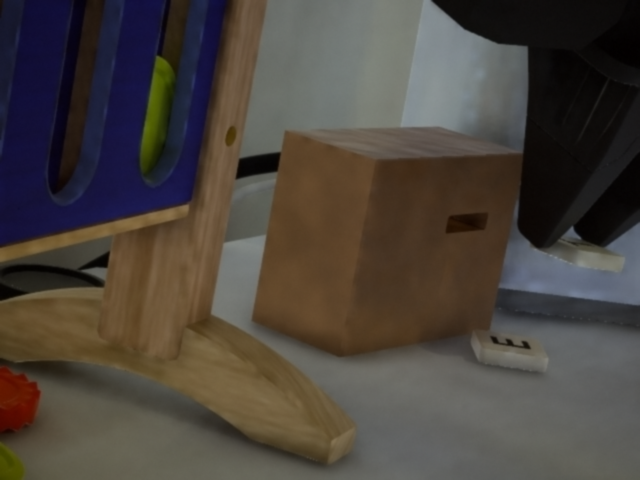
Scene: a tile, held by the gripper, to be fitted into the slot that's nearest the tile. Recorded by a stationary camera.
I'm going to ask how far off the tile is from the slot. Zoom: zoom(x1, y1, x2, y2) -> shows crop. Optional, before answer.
zoom(390, 80, 640, 330)
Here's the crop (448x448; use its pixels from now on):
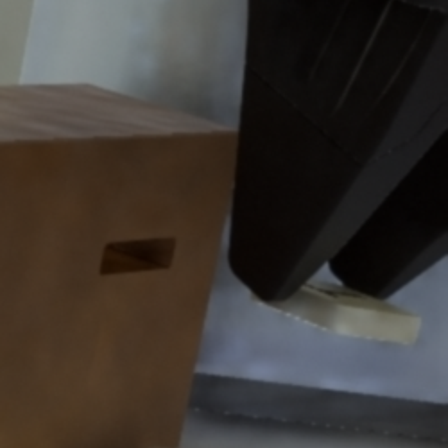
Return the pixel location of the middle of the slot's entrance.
[138, 255]
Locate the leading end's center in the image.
[290, 290]
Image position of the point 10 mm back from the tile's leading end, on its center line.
[336, 308]
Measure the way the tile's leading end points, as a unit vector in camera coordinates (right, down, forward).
[-0.61, -0.27, 0.74]
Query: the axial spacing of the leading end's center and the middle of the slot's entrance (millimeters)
24.8
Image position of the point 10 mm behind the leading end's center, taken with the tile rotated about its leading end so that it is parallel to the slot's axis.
[344, 308]
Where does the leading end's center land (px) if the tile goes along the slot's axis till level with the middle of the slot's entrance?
[160, 246]
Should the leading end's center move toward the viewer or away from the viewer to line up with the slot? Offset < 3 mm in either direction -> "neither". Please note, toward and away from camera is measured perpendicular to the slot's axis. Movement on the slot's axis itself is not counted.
toward
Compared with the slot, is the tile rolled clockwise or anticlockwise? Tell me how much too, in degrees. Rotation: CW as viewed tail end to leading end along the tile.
6° clockwise
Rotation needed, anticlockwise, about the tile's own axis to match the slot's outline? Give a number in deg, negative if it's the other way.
+6
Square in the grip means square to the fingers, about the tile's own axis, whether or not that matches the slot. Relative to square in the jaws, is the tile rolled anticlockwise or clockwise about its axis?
clockwise
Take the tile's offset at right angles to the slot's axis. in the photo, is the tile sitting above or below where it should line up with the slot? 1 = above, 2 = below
1
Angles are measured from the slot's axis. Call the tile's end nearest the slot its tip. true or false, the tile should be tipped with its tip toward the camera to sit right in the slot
true
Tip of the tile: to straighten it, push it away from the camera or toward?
Toward
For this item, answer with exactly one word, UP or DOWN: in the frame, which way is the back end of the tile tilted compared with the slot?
DOWN
